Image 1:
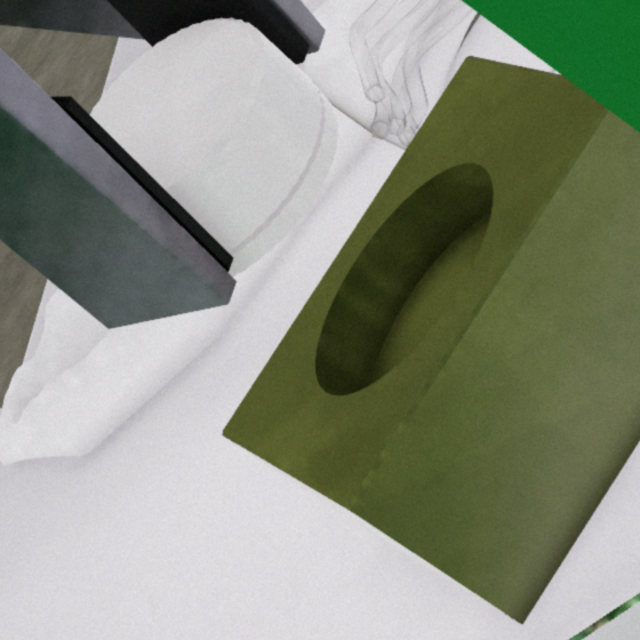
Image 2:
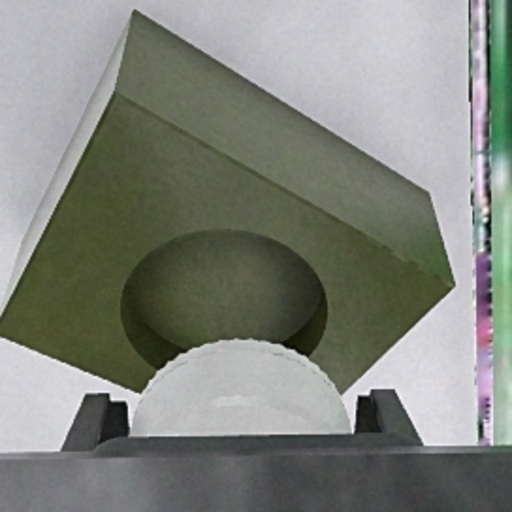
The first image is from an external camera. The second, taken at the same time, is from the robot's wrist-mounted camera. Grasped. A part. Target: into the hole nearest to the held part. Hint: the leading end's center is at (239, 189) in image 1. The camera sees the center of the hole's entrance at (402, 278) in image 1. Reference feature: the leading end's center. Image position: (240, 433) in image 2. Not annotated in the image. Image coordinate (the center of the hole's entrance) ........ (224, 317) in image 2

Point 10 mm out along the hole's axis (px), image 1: (353, 243)
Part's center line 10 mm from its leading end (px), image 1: (196, 149)
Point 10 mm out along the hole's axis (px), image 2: (223, 351)
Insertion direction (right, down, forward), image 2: [0.01, -0.75, 0.66]
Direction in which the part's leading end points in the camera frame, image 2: [-0.01, -0.57, 0.82]
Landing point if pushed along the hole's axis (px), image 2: (240, 320)
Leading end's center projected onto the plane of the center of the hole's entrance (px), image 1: (393, 297)
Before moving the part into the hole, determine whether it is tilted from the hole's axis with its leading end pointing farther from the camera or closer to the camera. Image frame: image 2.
Farther
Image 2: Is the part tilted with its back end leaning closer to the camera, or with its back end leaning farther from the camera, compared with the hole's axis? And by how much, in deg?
14.0 degrees closer
